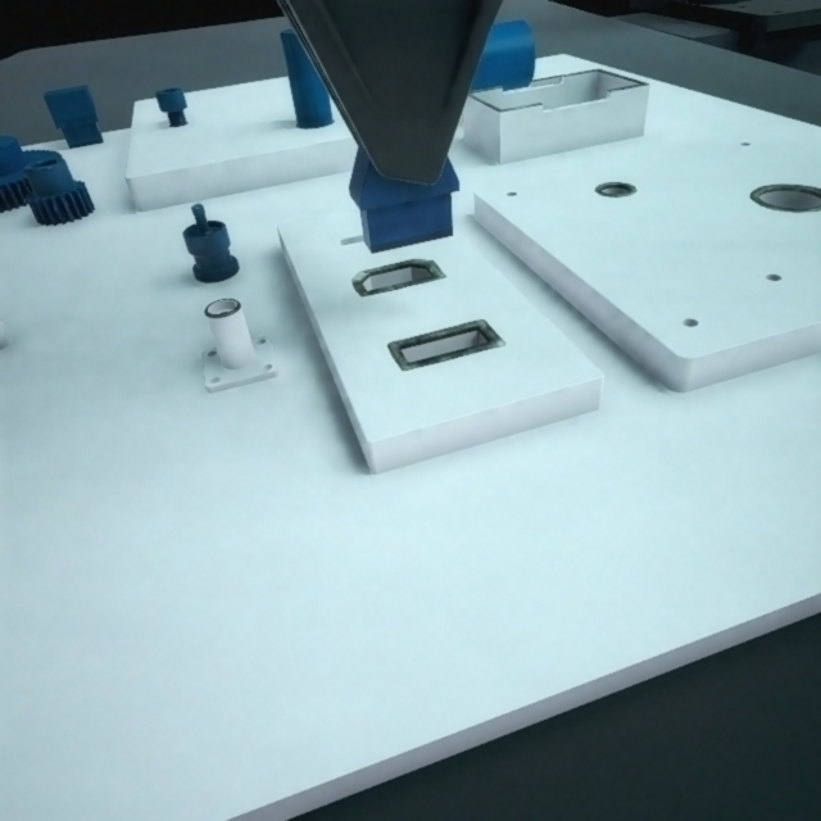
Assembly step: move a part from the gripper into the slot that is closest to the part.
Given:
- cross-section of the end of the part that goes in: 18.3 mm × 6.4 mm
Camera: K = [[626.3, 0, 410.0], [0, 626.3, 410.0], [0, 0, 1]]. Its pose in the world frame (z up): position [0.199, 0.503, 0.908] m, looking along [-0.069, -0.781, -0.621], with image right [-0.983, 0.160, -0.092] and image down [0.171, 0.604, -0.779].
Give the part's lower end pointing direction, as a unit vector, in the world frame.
[0.01, -0.02, -1.00]
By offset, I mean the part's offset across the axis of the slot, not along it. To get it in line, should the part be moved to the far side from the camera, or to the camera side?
To the camera side, 11 mm.
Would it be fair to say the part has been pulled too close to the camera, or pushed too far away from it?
pushed
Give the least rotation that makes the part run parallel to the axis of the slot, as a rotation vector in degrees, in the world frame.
[1, 0, 0]
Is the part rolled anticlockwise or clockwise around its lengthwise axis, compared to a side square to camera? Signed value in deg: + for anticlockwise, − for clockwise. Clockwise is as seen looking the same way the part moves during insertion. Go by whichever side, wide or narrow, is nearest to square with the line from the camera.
16
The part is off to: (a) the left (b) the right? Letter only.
a
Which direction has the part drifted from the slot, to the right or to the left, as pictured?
It has drifted to the left.
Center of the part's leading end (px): [408, 238]
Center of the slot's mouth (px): [444, 343]
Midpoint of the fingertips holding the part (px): [398, 172]
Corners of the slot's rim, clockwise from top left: [397, 346], [478, 325], [491, 341], [408, 363]
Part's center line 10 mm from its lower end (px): [404, 193]
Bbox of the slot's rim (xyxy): [397, 325, 491, 363]
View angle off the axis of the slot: 57°
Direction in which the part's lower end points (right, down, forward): [0.08, 0.77, 0.63]
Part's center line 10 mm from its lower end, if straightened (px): [403, 193]
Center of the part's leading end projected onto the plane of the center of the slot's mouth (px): [416, 320]
